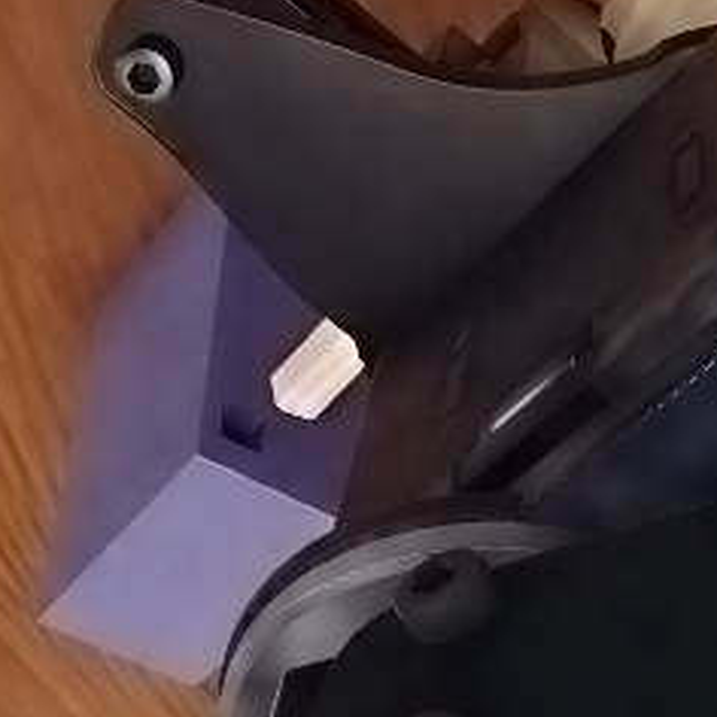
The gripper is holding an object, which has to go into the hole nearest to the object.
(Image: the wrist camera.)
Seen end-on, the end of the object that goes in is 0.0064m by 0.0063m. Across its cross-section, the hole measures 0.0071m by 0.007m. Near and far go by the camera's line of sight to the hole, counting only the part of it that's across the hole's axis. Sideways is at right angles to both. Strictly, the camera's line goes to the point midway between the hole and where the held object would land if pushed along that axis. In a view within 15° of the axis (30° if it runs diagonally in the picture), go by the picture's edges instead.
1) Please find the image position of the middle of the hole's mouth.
[242, 426]

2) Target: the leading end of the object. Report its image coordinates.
[289, 400]

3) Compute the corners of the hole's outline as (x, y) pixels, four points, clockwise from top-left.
[224, 398], [264, 418], [261, 454], [219, 434]

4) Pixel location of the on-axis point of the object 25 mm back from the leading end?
[400, 285]

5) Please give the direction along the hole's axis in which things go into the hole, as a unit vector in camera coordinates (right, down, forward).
[-0.58, 0.65, 0.50]

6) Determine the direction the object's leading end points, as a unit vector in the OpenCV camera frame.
[-0.61, 0.68, 0.41]

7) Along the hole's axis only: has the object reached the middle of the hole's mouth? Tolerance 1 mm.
No

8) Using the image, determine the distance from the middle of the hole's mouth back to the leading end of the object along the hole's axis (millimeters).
9.7

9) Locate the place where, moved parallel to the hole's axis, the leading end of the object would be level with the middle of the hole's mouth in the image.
[252, 437]

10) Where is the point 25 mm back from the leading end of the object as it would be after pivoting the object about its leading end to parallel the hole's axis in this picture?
[394, 292]

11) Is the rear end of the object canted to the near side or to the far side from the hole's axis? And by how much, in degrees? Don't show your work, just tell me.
5 degrees to the far side

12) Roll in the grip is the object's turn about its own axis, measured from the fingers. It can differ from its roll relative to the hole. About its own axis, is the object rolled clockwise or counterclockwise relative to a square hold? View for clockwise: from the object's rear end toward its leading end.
Counterclockwise

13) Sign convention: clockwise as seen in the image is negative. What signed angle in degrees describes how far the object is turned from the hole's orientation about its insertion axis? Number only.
9
